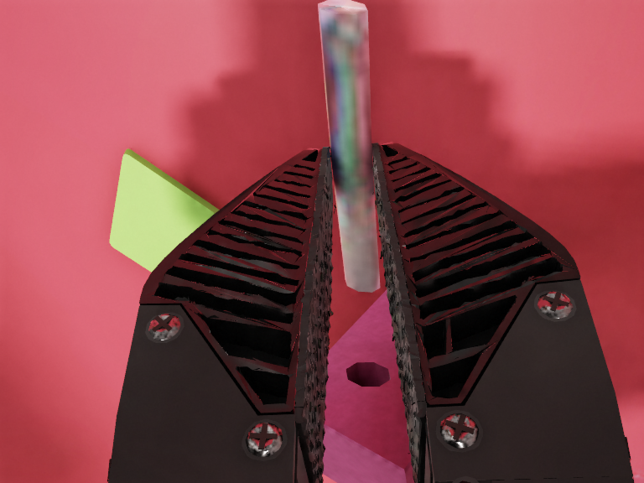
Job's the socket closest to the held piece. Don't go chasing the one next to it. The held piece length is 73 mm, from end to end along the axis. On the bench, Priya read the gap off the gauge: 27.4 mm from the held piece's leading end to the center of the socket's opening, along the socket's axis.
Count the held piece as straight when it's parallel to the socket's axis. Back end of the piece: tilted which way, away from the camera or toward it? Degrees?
Toward the camera, 8°
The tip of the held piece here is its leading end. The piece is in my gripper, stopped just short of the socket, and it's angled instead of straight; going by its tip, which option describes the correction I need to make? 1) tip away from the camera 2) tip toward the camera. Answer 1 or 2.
2
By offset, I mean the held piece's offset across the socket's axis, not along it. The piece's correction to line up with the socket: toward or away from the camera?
Toward
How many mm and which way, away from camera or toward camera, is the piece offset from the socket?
5.2 mm away from the camera.
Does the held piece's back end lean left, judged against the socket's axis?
no
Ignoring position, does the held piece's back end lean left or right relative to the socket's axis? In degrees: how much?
right, 3°
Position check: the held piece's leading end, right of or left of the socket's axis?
right
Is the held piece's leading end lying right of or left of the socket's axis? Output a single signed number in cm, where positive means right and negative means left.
0.23
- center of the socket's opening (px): (368, 374)
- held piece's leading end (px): (362, 283)
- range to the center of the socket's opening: 18.5 cm
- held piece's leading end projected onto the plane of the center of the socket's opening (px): (374, 358)
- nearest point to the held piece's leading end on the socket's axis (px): (355, 299)
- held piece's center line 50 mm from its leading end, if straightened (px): (333, 100)
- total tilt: 8°
